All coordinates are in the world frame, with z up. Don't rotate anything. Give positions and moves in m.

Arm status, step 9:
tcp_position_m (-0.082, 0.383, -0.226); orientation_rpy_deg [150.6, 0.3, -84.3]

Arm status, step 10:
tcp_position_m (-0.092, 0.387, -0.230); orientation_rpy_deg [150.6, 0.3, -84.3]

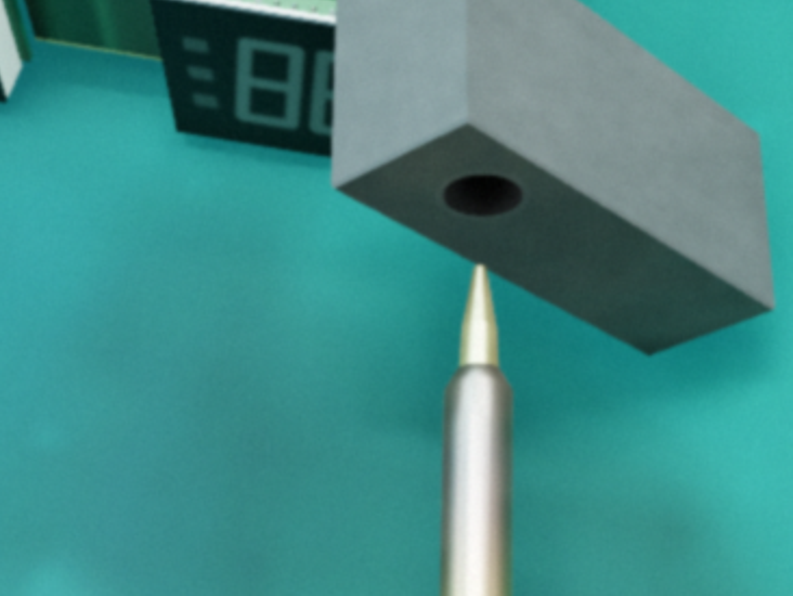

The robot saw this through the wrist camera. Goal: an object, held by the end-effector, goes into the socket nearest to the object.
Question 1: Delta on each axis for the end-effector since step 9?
(-0.010, 0.004, -0.004)
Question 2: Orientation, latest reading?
[150.6, 0.3, -84.3]
